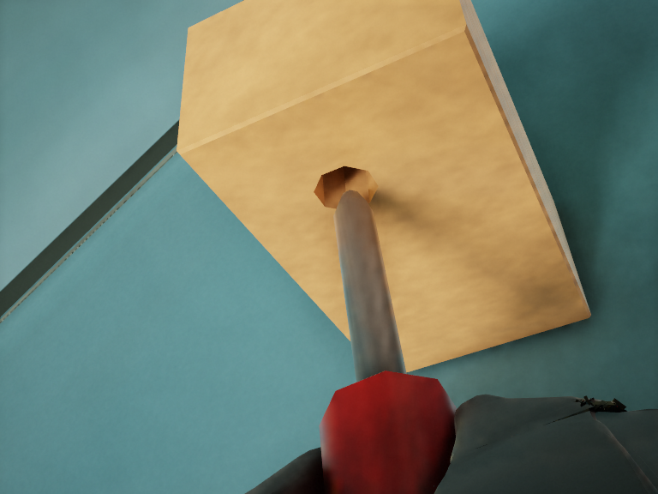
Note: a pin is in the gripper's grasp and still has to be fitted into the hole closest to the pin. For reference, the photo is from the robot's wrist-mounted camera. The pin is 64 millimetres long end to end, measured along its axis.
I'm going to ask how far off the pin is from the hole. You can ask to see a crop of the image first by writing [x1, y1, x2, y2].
[230, 150, 500, 420]
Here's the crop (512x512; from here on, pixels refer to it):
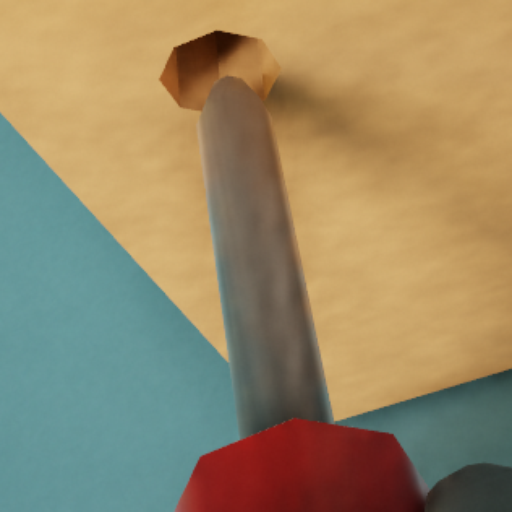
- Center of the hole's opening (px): [220, 74]
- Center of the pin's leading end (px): [228, 88]
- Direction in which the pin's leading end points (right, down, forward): [-0.08, -0.63, 0.77]
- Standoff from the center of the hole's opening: 1.5 mm
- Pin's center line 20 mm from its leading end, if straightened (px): [251, 314]
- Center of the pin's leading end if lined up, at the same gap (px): [221, 89]
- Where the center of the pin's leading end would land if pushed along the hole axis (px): [226, 73]

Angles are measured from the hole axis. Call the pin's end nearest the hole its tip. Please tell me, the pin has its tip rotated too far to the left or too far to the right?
Too far to the left.

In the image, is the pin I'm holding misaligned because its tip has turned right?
No

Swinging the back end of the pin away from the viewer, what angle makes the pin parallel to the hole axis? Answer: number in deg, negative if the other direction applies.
11

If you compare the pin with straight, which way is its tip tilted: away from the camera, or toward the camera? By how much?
Away from the camera, 11 degrees

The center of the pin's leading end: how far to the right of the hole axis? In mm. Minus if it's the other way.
0.5
